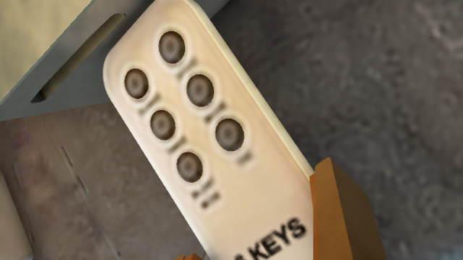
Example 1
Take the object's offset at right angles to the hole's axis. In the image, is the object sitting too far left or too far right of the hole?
Right
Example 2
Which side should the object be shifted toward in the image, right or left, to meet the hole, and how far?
Left, 17.8 mm
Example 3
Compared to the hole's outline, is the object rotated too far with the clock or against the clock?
against
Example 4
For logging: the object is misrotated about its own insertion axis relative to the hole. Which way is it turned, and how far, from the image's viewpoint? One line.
counterclockwise 6 degrees
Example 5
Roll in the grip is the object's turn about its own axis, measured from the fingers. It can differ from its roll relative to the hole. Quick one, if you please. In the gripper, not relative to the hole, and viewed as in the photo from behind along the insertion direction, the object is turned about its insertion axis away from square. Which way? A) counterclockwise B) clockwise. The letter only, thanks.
A
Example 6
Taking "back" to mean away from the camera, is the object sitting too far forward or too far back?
too far forward
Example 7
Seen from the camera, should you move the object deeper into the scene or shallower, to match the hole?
Deeper
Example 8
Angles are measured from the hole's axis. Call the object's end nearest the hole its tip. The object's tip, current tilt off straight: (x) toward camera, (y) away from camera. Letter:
y
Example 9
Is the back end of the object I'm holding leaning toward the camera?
Yes.
